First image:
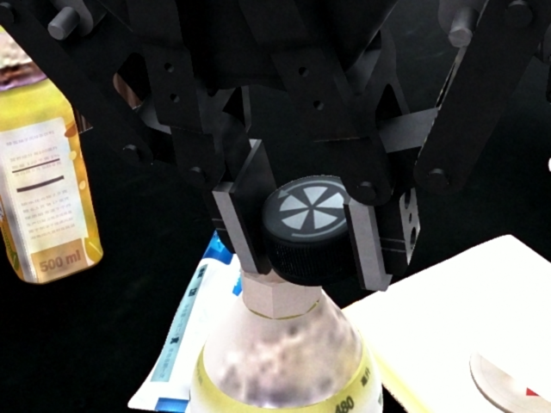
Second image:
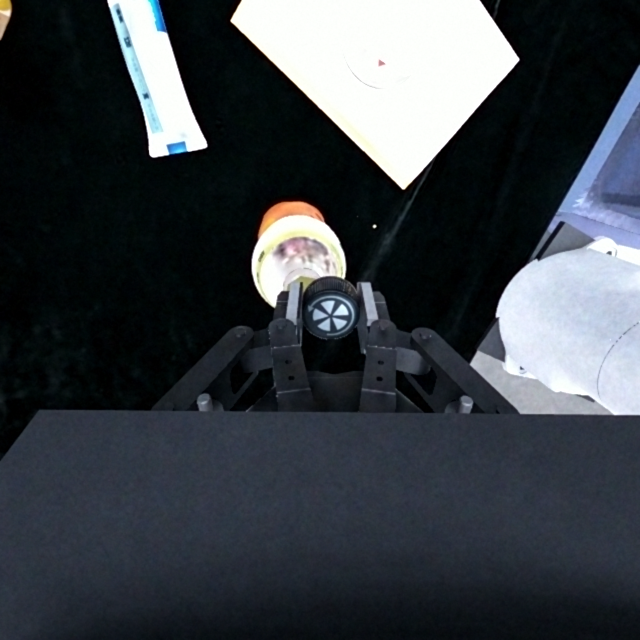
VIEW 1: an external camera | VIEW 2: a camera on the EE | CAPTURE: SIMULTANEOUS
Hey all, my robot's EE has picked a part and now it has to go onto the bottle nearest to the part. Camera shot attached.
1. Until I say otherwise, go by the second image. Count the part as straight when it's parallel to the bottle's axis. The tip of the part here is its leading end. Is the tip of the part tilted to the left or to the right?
The tip is tilted to the right.

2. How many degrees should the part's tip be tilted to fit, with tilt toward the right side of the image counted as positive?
-8°

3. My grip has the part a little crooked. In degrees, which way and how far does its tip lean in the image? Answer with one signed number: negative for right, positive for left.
-8°

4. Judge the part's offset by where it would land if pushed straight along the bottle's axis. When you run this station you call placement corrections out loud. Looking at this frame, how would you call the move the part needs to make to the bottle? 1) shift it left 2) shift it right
1

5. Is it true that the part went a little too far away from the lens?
Yes

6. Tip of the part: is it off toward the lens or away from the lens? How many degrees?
Toward the lens, 8°
